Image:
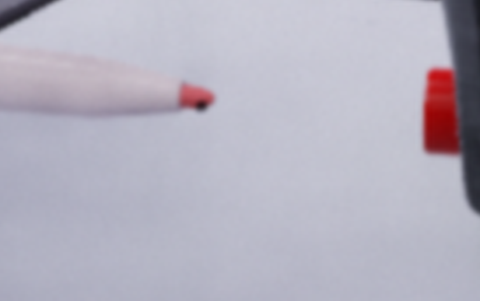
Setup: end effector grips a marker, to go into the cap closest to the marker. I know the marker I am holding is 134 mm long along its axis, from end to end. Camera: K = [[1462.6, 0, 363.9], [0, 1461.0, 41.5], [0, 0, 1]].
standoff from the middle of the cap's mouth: 27.8 mm
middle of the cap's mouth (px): [428, 110]
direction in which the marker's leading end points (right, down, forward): [0.99, 0.09, -0.11]
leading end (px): [214, 100]
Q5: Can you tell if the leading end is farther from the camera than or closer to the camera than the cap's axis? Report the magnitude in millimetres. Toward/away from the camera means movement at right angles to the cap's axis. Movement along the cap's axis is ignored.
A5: Unclear from this view: somewhere between 5.0 mm closer and 14.0 mm farther. I'd look again from closer, or from another side.
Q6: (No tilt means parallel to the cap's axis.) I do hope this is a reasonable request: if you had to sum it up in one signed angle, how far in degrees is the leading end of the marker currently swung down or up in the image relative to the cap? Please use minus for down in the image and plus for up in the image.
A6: -2.7°
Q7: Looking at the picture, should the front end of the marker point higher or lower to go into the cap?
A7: higher
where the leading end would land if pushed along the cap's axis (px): [431, 111]
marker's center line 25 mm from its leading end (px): [25, 81]
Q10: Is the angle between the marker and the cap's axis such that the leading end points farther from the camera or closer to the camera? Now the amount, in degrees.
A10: farther, 1.7°
